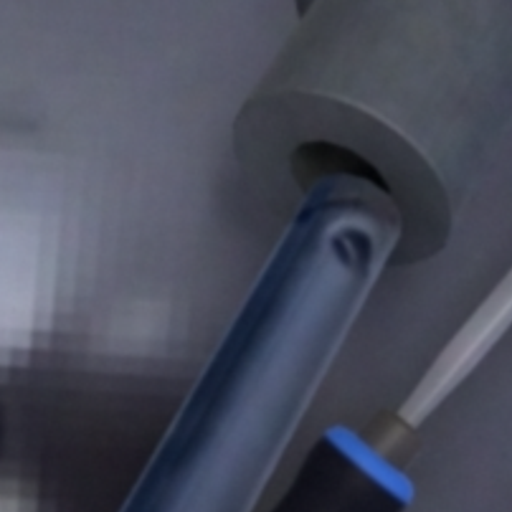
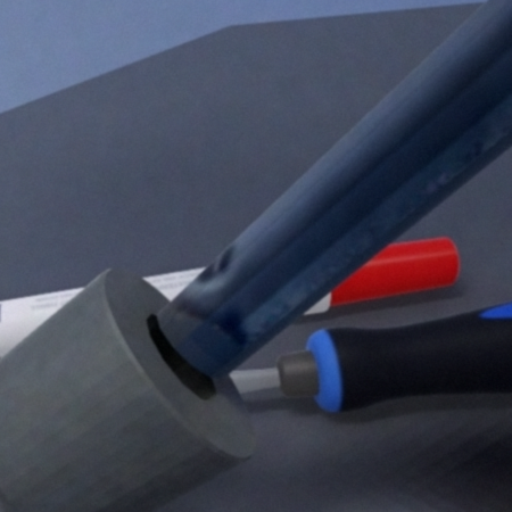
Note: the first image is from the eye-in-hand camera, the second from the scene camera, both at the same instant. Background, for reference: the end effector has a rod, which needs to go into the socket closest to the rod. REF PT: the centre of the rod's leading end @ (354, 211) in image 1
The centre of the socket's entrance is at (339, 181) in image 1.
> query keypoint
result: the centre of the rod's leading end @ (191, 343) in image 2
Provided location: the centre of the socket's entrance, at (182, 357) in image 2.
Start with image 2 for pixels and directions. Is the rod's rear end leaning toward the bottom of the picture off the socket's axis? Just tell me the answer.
no
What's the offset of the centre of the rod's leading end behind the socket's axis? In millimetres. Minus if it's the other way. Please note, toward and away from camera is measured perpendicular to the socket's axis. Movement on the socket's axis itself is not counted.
5
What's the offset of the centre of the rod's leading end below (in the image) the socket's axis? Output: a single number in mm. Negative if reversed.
-1
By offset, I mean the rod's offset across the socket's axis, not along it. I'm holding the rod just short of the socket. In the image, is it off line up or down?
up
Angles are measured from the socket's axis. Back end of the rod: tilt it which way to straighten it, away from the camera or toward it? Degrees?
Away from the camera, 4°
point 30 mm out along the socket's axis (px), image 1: (239, 341)
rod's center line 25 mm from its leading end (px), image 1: (284, 335)
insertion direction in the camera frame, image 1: [0.49, -0.76, 0.43]
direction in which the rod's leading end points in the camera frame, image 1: [0.44, -0.72, 0.54]
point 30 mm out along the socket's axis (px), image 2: (381, 220)
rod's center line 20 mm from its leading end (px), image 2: (299, 248)
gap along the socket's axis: 1 mm
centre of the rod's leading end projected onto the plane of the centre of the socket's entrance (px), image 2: (185, 347)
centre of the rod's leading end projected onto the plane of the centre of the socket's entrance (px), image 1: (357, 206)
